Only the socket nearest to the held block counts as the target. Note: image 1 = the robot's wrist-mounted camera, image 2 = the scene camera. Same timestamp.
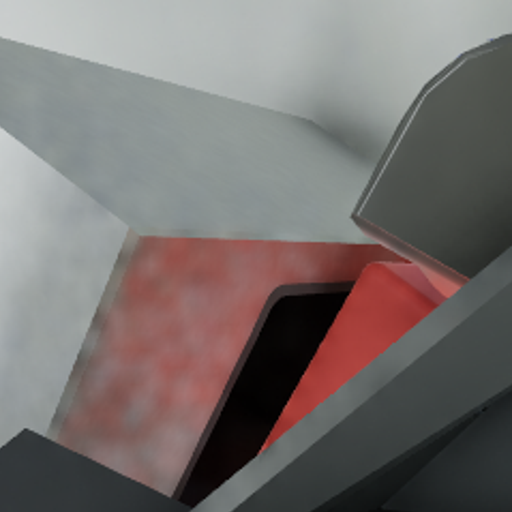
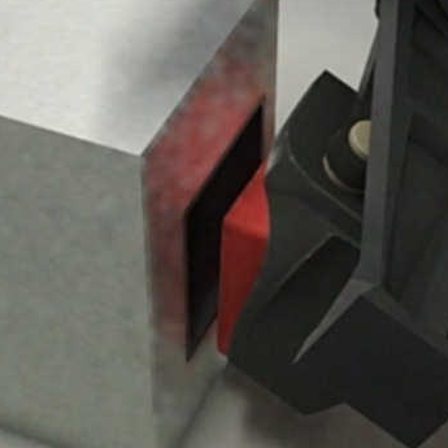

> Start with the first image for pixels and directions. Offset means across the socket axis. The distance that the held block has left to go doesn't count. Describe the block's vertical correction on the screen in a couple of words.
Move it down

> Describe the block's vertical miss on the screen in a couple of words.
Too far up

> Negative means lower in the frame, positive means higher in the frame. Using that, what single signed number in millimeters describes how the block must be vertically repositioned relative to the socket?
-10.1 mm

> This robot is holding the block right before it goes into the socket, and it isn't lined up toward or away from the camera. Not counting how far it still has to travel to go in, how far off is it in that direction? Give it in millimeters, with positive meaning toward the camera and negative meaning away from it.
-3.8 mm

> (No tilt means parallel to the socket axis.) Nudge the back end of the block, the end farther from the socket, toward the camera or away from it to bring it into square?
Toward the camera

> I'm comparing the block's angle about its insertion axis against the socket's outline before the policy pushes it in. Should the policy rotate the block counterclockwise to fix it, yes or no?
Yes.

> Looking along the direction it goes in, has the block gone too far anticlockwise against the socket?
No
